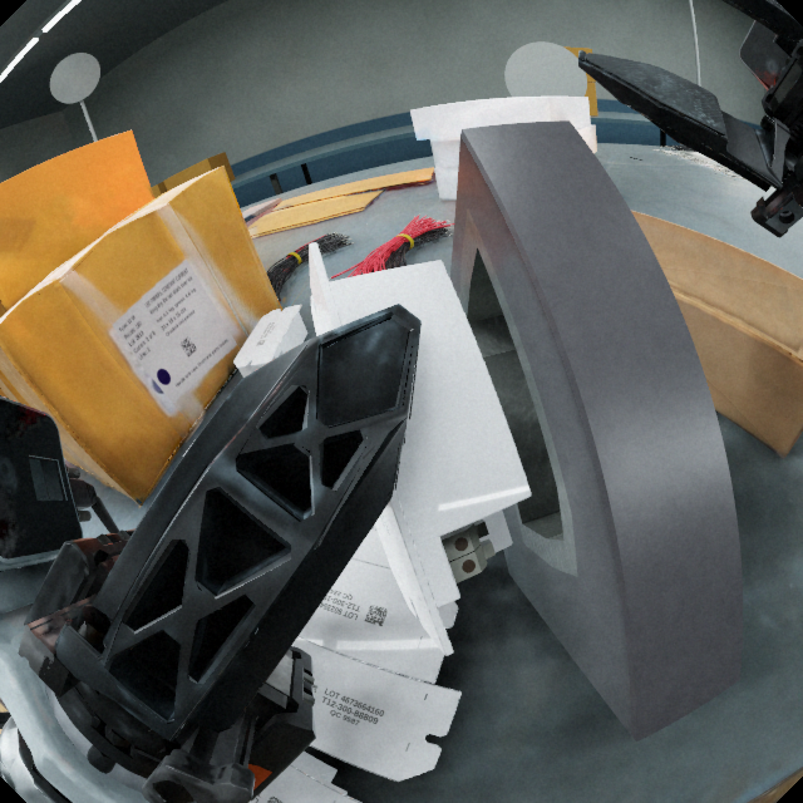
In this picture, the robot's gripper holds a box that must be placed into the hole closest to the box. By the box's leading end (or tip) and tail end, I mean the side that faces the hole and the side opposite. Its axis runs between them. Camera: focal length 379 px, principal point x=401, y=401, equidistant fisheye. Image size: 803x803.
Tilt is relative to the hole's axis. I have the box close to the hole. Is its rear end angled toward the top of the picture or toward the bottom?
Bottom
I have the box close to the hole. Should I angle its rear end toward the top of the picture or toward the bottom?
Top
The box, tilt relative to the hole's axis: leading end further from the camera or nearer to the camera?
Further
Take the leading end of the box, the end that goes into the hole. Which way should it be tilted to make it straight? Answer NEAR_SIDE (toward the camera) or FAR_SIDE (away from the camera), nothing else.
NEAR_SIDE
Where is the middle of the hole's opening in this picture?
x=508, y=408
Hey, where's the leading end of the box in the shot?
x=465, y=419
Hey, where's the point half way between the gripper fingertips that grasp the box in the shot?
x=400, y=364
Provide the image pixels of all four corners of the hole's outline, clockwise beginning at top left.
x=477, y=246, x=572, y=554, x=522, y=524, x=463, y=319
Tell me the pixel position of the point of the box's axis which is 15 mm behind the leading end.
x=406, y=438
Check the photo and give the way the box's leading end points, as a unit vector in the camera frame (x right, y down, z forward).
[0.93, -0.28, 0.25]
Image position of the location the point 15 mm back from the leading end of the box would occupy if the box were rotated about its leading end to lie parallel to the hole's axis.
x=403, y=435
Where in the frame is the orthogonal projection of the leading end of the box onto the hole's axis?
x=465, y=420
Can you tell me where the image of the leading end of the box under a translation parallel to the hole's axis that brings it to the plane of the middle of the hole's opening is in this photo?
x=508, y=407
